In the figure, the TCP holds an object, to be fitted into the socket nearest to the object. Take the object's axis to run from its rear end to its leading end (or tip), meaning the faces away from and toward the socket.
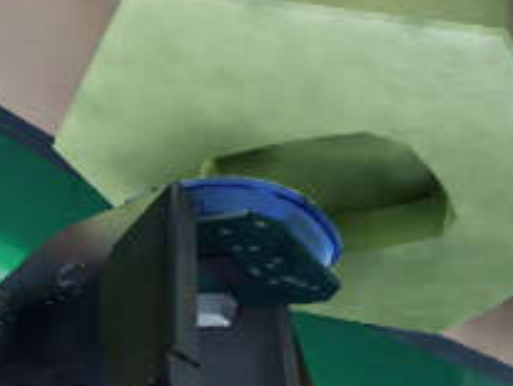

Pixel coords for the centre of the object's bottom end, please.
(226, 223)
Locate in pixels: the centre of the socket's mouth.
(316, 202)
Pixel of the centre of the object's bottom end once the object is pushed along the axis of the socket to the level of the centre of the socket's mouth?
(233, 204)
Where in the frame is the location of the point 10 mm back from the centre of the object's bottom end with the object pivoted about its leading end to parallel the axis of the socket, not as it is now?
(211, 266)
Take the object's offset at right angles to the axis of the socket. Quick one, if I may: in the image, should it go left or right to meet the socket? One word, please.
right
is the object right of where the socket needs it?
no
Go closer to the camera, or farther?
Closer.
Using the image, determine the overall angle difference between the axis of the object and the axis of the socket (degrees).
1
